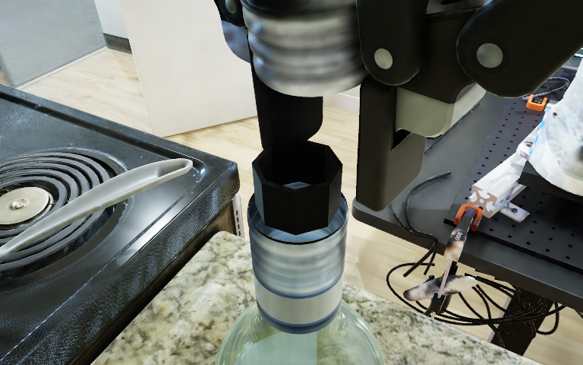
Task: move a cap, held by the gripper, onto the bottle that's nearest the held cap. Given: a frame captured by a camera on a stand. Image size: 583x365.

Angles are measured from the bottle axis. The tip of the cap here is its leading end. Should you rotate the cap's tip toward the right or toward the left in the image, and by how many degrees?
Toward the left, 6°

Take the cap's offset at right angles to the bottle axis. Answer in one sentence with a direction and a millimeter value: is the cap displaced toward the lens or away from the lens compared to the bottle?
It is displaced 1.2 mm away from the lens.

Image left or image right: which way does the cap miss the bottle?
Image right

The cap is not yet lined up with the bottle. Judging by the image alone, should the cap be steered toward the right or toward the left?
Toward the left

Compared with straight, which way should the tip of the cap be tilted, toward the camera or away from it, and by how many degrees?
Toward the camera, 7°

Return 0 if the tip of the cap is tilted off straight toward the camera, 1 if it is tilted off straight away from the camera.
1

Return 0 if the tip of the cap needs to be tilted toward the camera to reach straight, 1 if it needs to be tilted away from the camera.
0
